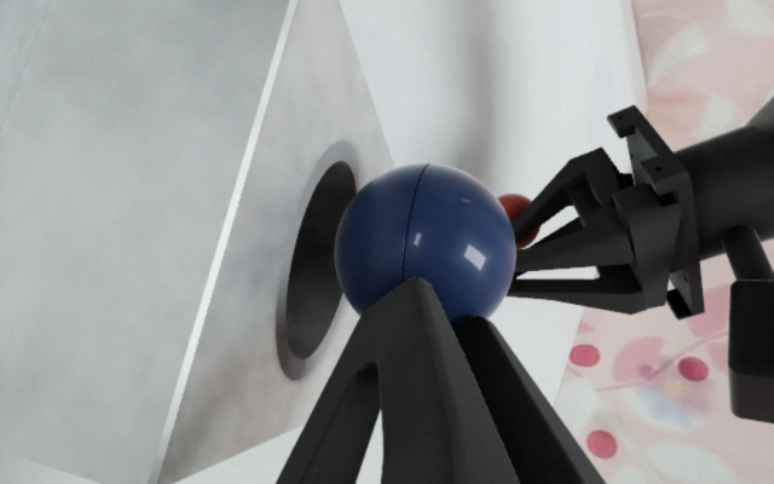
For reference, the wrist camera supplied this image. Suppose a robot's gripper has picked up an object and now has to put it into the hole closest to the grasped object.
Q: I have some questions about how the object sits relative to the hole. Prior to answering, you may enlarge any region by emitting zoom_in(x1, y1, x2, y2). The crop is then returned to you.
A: zoom_in(100, 0, 550, 450)
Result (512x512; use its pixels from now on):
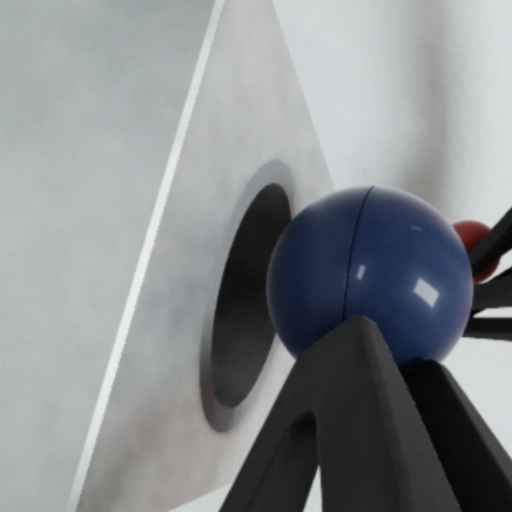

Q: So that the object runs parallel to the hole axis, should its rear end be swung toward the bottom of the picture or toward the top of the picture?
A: down

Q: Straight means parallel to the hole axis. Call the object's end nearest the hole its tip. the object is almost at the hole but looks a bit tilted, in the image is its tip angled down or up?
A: its tip is angled down.

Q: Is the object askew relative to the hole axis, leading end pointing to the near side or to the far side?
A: far side

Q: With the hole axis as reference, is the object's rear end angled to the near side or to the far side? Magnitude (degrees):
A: near side, 5°

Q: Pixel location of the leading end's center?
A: [273, 277]

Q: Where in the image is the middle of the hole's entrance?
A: [257, 296]

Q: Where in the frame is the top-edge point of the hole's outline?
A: [281, 185]

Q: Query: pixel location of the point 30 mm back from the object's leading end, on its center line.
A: [443, 296]

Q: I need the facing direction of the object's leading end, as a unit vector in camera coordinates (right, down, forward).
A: [-0.96, -0.10, 0.26]

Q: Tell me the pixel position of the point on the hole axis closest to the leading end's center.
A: [269, 298]

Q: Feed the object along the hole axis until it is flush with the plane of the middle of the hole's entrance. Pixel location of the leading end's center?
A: [261, 274]
